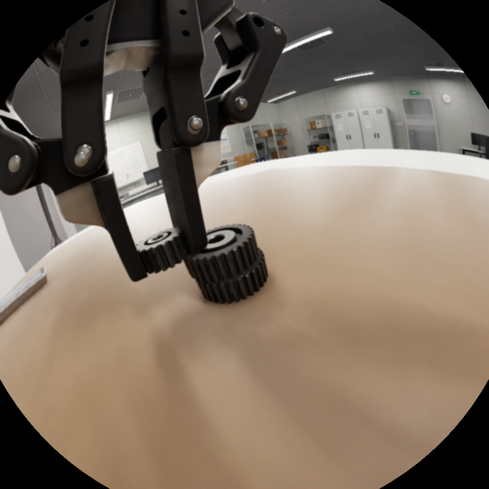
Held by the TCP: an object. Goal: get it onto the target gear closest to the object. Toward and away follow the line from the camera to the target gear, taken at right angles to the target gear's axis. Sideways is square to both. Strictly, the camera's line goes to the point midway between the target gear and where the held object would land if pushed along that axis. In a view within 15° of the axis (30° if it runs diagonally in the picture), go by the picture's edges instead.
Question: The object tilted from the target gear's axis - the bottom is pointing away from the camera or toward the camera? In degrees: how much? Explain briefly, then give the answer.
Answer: If it were straight, the object would be seen about 69° from end-on
It's seen about 70° from end-on
Its top leans 70 - 69 = 1° away from the camera, so its bottom points toward the camera
Final answer: 1° toward
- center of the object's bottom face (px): [166, 258]
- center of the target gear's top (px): [216, 238]
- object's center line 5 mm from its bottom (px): [161, 248]
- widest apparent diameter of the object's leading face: 53 px
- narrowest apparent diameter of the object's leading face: 19 px
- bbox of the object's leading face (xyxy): [142, 246, 191, 274]
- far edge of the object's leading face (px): [166, 249]
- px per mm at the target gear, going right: 2.3
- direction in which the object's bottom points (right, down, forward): [0.23, 0.89, 0.41]

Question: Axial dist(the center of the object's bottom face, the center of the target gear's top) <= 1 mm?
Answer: yes
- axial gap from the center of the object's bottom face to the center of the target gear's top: 0.4 mm
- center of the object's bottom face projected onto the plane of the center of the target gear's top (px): [166, 259]
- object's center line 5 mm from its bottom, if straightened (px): [161, 248]
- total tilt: 2°
